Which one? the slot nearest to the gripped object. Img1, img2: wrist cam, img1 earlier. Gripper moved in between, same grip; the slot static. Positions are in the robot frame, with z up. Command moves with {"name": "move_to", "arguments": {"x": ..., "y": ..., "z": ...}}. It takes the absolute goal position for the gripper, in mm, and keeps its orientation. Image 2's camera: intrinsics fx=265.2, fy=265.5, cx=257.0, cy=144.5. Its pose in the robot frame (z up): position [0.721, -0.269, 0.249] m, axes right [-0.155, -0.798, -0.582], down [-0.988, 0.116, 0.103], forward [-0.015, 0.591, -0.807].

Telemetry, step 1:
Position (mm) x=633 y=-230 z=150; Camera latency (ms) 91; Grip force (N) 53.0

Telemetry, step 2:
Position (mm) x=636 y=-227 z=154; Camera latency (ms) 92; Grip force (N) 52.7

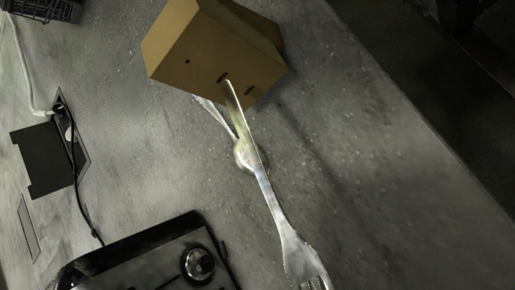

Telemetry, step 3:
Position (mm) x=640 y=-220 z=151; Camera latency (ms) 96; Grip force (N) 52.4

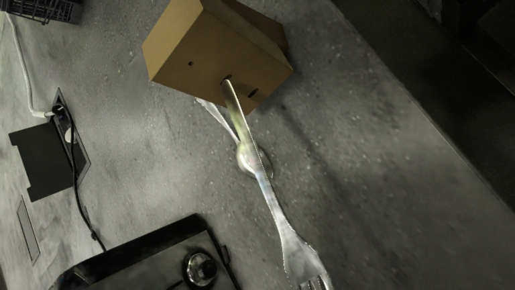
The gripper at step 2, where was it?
x=636 y=-227 z=154
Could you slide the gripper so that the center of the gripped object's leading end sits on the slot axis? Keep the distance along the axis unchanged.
{"name": "move_to", "arguments": {"x": 637, "y": -218, "z": 144}}
